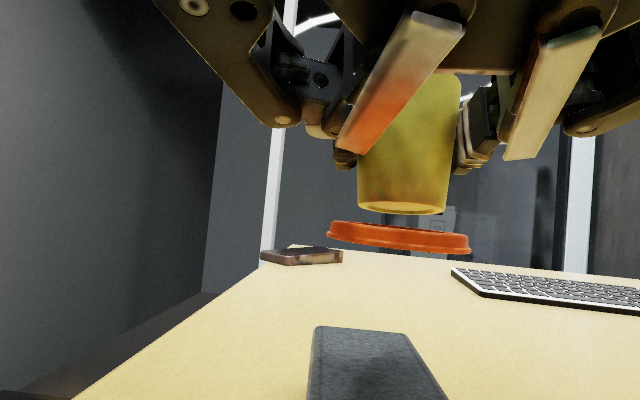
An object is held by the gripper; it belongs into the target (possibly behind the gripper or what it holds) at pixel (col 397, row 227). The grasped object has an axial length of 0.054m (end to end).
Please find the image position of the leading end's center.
(400, 208)
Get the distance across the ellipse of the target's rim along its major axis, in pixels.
108
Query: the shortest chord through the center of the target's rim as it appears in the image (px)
3
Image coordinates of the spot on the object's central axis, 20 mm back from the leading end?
(402, 163)
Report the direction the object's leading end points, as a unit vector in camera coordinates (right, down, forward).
[-0.10, 0.98, -0.16]
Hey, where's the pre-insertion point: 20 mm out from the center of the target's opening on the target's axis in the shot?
(402, 174)
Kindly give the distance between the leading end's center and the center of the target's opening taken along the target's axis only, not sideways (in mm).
7.7
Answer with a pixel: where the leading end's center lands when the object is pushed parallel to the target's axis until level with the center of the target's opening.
(398, 226)
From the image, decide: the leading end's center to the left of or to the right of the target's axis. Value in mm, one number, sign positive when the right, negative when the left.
0.3
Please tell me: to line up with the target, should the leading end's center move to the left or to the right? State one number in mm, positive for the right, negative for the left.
-0.3
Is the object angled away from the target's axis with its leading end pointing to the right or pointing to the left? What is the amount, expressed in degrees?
1° right
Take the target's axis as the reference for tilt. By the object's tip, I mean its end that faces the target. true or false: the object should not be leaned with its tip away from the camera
false
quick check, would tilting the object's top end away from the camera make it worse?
yes
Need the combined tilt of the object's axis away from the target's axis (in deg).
7
